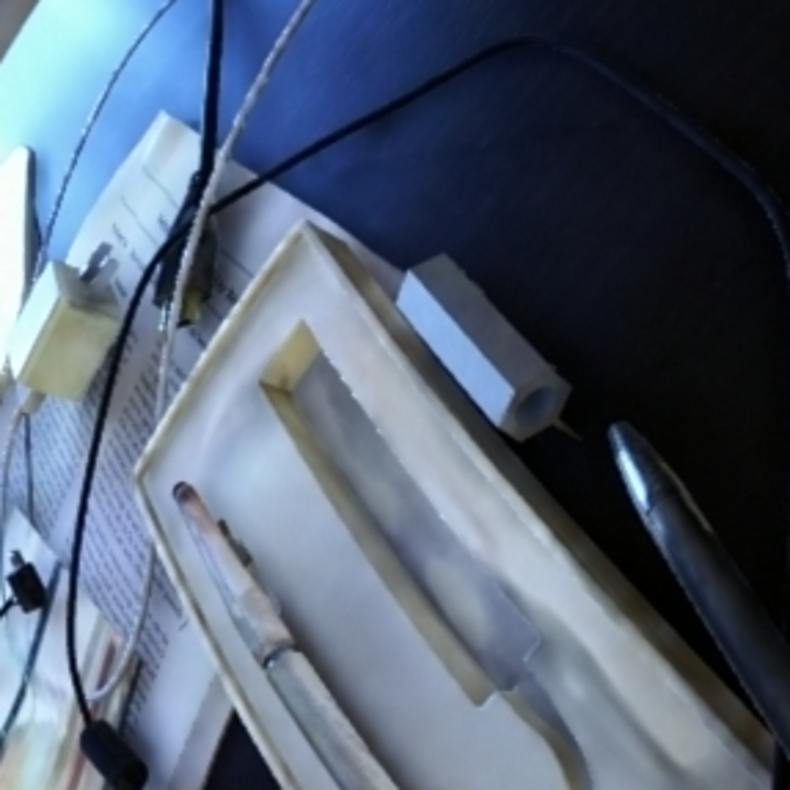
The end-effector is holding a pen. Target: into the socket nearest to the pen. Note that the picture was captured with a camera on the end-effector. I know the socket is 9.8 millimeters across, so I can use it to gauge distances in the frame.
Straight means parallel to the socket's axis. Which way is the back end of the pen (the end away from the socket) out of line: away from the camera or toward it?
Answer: Toward it

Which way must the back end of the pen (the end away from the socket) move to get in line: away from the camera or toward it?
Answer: Away from the camera

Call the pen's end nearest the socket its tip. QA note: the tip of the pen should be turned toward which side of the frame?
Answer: Left

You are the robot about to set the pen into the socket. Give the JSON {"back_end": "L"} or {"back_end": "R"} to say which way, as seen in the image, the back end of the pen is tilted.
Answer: {"back_end": "L"}

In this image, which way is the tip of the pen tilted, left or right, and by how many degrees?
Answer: Right, 10 degrees

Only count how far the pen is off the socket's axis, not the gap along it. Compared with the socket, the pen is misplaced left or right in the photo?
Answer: Right

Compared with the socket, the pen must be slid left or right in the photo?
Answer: Left
